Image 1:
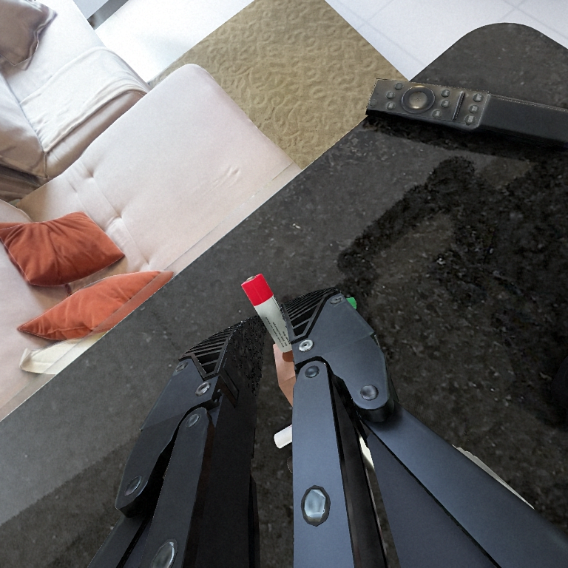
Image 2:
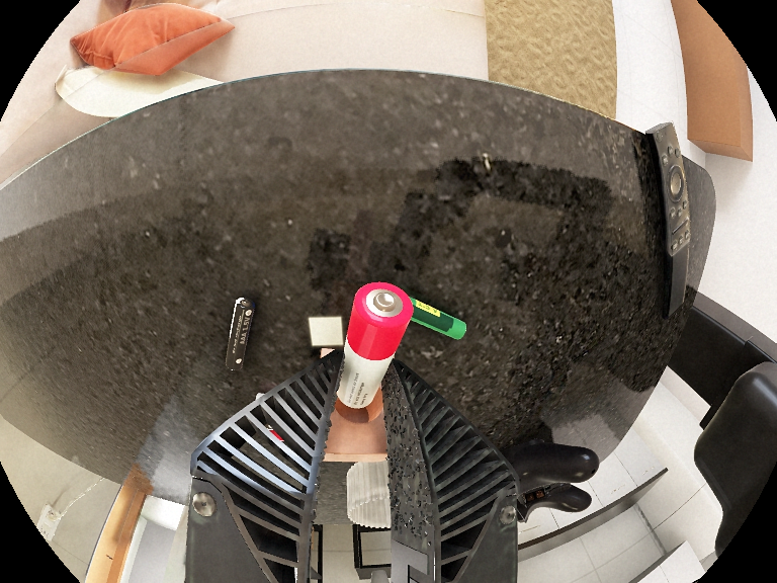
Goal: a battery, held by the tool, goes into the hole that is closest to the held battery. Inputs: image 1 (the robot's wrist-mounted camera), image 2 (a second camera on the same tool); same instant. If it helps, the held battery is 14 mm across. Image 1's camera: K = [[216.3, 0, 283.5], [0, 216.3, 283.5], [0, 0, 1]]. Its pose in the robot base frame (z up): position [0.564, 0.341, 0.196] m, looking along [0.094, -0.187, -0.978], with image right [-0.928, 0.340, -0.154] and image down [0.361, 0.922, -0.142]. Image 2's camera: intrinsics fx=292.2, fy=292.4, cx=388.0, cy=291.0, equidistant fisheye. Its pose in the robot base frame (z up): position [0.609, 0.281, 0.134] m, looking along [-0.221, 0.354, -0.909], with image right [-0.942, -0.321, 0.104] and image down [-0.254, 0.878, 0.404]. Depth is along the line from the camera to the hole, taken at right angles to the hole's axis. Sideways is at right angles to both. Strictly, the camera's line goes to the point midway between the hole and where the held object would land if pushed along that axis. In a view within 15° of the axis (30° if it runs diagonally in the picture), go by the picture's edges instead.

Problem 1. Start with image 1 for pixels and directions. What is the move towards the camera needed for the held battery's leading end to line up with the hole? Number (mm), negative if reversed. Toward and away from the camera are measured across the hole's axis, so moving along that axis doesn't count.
2
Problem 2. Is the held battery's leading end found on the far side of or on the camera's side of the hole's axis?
far side
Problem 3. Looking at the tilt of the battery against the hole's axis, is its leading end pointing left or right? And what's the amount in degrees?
0°
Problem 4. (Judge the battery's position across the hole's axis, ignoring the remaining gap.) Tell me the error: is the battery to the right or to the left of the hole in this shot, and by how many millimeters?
To the left, 2 millimeters
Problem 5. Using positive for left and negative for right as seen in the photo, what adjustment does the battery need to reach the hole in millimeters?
-2 mm
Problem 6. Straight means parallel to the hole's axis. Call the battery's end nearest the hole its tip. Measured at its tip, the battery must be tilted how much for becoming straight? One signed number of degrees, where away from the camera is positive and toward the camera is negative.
+6°
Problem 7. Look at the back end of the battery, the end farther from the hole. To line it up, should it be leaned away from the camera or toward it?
Toward it
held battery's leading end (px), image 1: (289, 345)
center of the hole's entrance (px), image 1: (295, 350)
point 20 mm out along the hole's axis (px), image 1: (281, 325)
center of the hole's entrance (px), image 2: (358, 398)
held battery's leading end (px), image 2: (355, 391)
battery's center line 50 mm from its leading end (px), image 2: (385, 299)
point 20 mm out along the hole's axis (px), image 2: (369, 380)
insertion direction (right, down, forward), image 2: [-0.25, 0.61, 0.76]
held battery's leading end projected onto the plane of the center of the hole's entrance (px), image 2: (354, 394)
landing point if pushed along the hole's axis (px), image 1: (292, 350)
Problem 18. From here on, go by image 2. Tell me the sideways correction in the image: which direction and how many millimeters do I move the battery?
Right, 2 mm
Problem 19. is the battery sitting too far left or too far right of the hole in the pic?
too far left
